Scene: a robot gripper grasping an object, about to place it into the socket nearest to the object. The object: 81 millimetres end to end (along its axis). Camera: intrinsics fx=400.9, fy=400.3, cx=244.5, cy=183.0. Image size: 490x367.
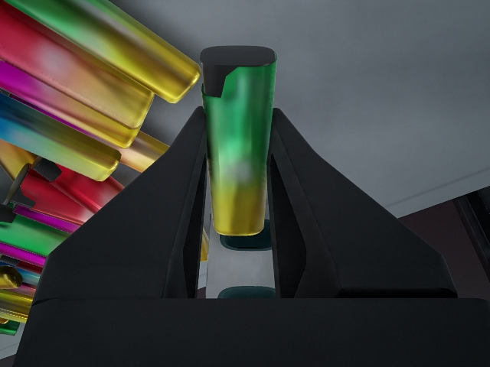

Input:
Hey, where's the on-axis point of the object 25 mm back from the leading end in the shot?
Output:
(238, 188)
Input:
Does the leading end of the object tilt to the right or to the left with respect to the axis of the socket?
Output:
Right
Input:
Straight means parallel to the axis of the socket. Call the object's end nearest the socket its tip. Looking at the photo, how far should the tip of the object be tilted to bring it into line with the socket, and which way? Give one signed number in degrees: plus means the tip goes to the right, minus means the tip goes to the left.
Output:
-2°
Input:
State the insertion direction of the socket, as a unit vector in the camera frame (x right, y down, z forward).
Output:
[-0.03, 0.48, 0.88]
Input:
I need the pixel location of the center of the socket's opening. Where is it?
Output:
(250, 234)
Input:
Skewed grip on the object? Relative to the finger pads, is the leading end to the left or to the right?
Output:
Right
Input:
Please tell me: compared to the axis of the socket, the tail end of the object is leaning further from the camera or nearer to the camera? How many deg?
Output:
Further, 12°
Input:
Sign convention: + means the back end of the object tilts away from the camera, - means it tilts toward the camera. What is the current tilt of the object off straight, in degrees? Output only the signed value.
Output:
+12
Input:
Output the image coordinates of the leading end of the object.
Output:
(238, 227)
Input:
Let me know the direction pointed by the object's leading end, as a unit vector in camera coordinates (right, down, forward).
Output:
[-0.01, 0.66, 0.75]
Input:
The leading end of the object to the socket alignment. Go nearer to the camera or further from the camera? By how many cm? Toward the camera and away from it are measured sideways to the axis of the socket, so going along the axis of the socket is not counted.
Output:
Further, 0.29 cm
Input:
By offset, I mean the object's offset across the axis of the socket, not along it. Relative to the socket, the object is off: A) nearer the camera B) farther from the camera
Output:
A
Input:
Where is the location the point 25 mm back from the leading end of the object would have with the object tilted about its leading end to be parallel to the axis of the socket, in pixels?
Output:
(239, 200)
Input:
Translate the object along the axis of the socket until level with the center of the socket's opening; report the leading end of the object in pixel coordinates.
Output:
(238, 239)
